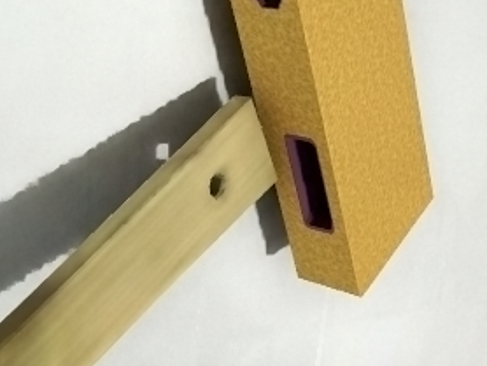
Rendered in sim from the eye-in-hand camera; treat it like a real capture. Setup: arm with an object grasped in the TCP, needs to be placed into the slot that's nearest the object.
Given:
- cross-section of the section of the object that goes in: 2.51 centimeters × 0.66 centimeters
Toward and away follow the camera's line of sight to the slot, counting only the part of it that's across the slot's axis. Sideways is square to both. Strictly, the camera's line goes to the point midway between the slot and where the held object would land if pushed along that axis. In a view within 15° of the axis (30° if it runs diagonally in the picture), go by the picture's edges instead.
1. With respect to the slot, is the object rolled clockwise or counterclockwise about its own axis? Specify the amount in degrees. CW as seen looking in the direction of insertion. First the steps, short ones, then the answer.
Across its leading end, its midline runs from (244, 94) to (270, 178)
Matched to the slot, that would run from (246, 94) to (268, 177)
So it's rolled about 3° counterclockwise
Final answer: counterclockwise, 3°
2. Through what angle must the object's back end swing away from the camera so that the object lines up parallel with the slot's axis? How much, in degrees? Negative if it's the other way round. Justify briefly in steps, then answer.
If it were straight, the object would be seen about 50° from end-on
It's seen about 51° from end-on
Its back end leans 51 - 50 = 1° away from the camera, so its leading end points towards the camera
Final answer: -1
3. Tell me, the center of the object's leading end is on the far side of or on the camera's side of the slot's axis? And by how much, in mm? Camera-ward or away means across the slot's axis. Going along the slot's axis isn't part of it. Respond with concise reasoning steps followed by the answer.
Leading end at (257, 137), slot at (309, 184)
Gap along the axis ≈ 2.1 mm
Pushed straight in, it lands at (262, 132)
Its miss has a component of 6.0 px towards the camera
Scale that way ≈ 2.6 px/mm
Offset = 6.0 / 2.6 = 2.3 mm
Final answer: camera's side, 2.3 mm
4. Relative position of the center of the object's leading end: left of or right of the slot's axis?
left
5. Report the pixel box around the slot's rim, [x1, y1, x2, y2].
[285, 137, 333, 231]
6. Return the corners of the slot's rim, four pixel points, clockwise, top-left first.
(285, 137), (314, 143), (333, 231), (305, 223)
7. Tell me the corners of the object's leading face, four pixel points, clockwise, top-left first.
(234, 92), (255, 95), (280, 180), (259, 176)
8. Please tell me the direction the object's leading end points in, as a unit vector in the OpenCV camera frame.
[0.62, -0.48, 0.62]
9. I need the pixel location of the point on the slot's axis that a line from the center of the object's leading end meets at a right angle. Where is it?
(305, 189)
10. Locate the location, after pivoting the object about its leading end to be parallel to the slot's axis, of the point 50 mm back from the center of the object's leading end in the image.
(131, 265)
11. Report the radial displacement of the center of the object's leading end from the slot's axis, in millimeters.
17.3 mm
